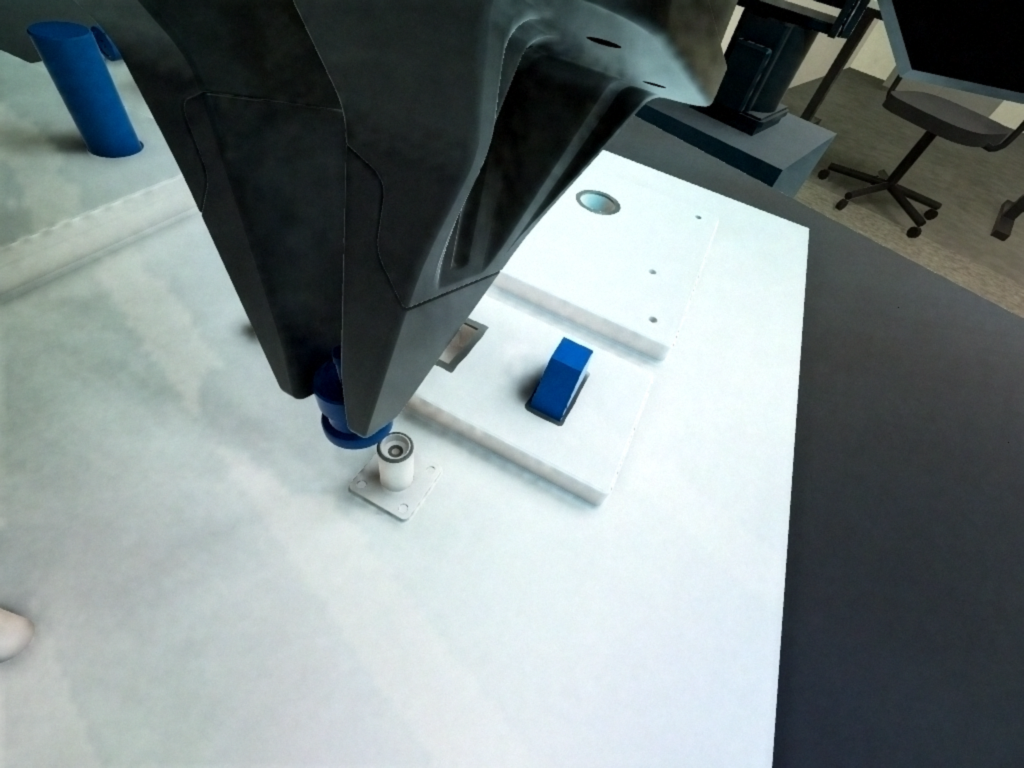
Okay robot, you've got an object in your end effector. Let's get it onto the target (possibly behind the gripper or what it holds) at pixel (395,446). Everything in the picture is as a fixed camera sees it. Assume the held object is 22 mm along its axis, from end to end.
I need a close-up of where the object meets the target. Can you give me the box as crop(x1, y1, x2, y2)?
crop(260, 320, 440, 500)
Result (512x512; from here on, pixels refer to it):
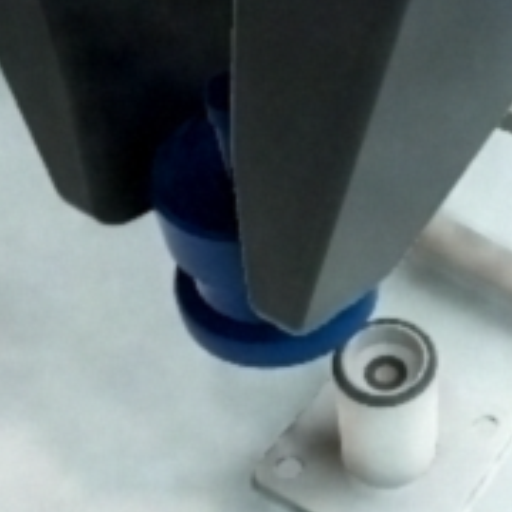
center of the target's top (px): (385, 358)
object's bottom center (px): (282, 293)
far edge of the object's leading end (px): (277, 221)
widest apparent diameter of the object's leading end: 201 px
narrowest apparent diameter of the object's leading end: 148 px
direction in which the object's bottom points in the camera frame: [-0.10, 0.67, 0.74]
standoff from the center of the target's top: 8.0 mm
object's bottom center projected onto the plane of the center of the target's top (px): (290, 349)
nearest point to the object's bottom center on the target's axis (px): (382, 304)
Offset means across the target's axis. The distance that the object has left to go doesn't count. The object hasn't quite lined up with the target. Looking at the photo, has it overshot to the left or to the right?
It has overshot to the left.
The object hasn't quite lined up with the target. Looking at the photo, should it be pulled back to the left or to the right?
It should be pulled back to the right.
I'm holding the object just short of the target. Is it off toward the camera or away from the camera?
It's off away from the camera.
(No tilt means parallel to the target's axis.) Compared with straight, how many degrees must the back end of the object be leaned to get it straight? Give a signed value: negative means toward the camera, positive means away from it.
-3°
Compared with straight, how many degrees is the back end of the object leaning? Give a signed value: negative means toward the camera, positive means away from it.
+3°
